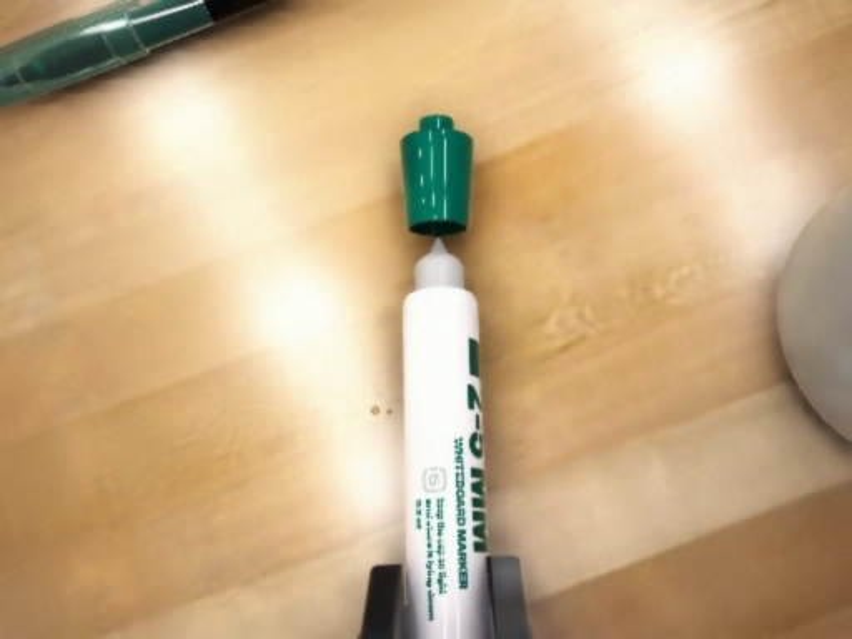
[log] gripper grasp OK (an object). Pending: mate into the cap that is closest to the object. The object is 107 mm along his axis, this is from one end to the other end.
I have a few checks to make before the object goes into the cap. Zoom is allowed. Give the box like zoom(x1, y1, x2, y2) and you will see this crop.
zoom(360, 160, 620, 420)
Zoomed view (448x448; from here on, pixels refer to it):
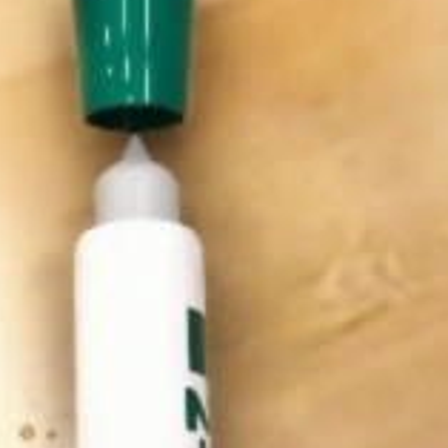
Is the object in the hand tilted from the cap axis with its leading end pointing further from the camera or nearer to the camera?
further
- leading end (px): [135, 136]
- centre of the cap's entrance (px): [134, 118]
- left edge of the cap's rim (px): [85, 119]
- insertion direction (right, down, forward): [-0.01, -0.99, 0.15]
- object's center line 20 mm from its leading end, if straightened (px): [137, 277]
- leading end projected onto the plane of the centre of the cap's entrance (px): [135, 122]
